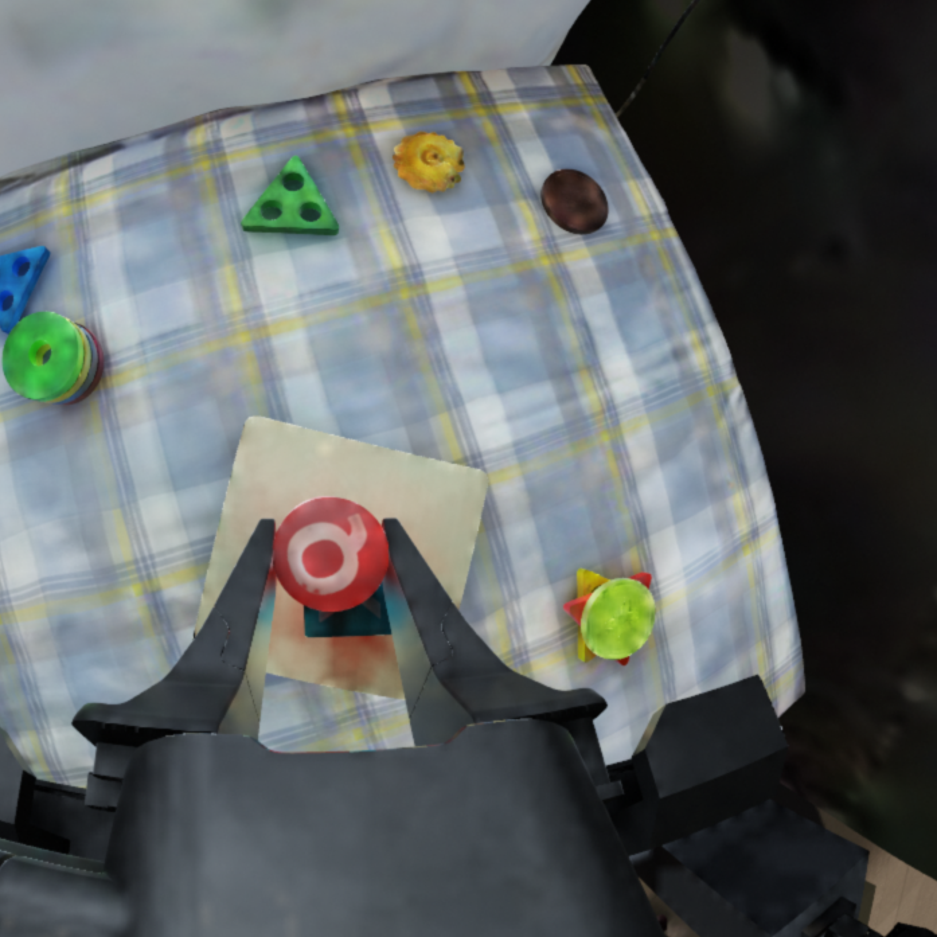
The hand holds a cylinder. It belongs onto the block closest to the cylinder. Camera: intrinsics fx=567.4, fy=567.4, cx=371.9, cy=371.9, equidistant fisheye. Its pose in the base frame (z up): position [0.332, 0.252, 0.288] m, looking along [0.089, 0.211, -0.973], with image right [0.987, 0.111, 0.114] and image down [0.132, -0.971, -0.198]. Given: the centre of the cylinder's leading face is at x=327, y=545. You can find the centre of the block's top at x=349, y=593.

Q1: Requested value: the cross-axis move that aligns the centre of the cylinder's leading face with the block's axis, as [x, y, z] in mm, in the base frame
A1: [8.7, -14.8, 0.0]
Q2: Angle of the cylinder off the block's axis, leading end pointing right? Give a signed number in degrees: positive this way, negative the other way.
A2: 0.1
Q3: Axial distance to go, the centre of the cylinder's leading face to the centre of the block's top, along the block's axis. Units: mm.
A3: Hard to tell when looking along the axis: about 0 to 16 mm. A side view would help.
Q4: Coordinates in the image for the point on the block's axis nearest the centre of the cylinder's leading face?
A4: x=350, y=594
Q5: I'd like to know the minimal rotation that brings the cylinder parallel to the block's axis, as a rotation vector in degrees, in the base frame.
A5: [0, 0, 0]
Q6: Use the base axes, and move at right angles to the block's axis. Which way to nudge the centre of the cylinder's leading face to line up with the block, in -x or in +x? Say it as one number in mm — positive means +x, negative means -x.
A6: 8.7
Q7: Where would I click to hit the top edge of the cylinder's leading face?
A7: x=327, y=496
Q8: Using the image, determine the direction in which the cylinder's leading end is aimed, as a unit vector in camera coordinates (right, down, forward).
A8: [-0.11, 0.21, 0.97]
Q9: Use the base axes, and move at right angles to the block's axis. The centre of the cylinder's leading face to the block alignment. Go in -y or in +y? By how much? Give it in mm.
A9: -y, 14.8 mm
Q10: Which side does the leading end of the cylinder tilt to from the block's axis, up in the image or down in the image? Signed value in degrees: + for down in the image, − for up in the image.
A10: 0.5
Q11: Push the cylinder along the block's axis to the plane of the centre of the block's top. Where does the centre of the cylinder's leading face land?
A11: x=326, y=544
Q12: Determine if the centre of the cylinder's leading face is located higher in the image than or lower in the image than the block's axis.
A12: Higher
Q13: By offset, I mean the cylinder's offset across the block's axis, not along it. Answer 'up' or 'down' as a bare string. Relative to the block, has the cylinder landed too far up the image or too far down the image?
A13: up
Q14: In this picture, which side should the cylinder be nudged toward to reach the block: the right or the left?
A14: It should be nudged toward the right.
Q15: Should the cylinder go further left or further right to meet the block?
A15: right
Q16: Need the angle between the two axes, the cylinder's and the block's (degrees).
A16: 0.5°
